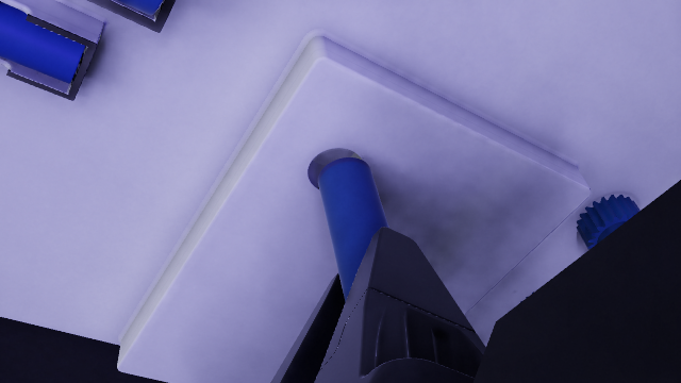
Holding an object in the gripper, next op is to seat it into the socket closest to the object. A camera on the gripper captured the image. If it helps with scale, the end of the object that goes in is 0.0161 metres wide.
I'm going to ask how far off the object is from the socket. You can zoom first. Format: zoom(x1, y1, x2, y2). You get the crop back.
zoom(280, 130, 440, 290)
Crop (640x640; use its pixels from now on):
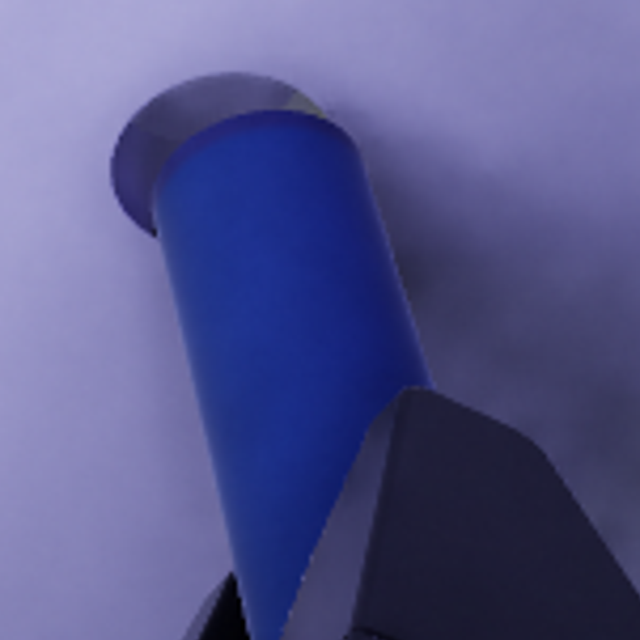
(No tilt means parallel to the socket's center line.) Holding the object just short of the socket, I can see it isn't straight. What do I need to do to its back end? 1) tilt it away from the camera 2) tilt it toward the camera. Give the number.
2
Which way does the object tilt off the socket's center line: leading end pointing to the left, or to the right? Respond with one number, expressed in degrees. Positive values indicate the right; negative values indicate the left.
-3
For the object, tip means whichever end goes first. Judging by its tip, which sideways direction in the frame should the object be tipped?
Right
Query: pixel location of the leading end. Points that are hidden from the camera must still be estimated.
(257, 184)
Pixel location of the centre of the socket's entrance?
(224, 166)
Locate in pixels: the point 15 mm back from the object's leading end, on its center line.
(297, 334)
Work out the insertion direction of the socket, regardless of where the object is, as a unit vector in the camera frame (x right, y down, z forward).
[-0.12, -0.65, 0.75]
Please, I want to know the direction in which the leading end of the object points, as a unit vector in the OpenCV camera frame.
[-0.18, -0.71, 0.68]
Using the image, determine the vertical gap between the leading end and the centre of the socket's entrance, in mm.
3
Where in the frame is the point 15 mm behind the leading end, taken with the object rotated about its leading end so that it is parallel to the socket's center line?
(284, 320)
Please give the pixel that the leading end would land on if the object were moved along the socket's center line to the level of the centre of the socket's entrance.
(252, 162)
